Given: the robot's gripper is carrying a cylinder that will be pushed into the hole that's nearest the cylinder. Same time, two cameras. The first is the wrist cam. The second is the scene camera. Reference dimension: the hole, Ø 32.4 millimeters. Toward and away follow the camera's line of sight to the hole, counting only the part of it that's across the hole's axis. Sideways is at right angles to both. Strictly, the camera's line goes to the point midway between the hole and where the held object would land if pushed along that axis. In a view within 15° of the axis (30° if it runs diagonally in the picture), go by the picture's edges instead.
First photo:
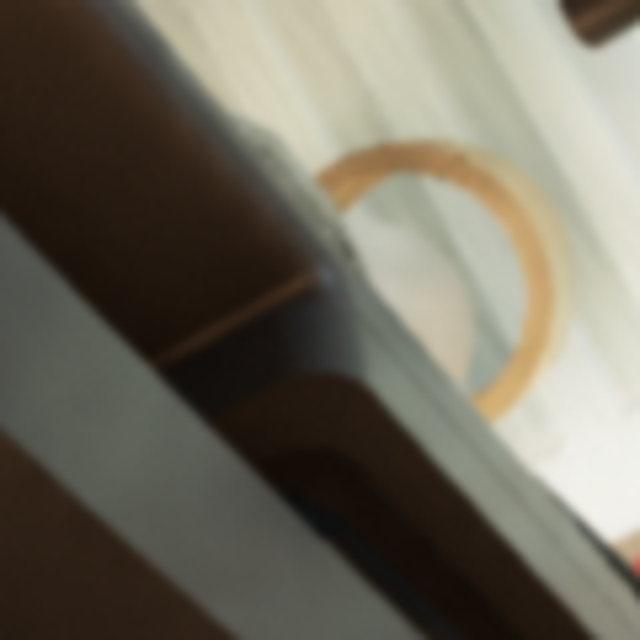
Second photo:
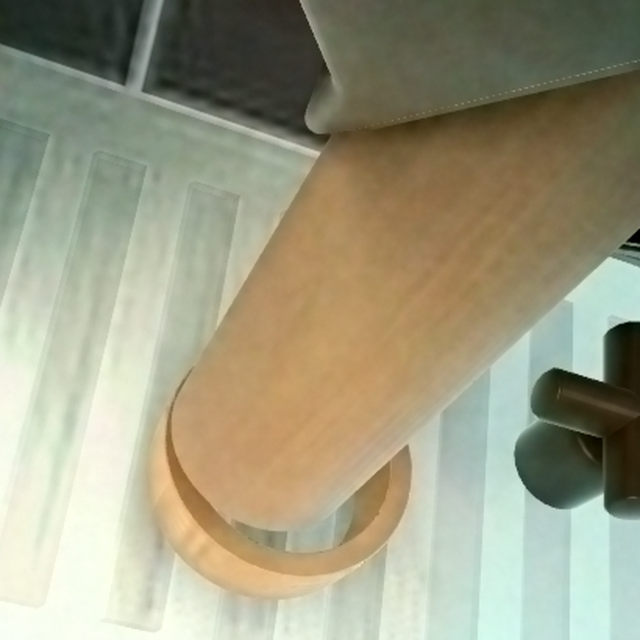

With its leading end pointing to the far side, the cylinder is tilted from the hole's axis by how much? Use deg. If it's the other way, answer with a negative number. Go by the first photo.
4

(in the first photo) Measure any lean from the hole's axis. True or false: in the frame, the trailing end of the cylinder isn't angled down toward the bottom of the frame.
True

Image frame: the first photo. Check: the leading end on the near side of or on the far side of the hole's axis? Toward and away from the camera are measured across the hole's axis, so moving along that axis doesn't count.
far side

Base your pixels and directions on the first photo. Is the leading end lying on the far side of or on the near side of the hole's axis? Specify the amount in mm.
far side, 6 mm
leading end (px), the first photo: [367, 333]
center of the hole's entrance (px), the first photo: [405, 296]
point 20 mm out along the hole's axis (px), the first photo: [355, 317]
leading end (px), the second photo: [263, 443]
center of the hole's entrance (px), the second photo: [293, 450]
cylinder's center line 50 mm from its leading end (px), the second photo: [456, 204]
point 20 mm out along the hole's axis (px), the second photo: [342, 394]
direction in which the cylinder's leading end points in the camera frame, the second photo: [-0.37, 0.42, 0.83]
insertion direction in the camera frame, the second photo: [-0.28, 0.31, 0.91]
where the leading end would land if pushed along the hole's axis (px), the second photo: [256, 452]
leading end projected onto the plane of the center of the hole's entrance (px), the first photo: [376, 329]
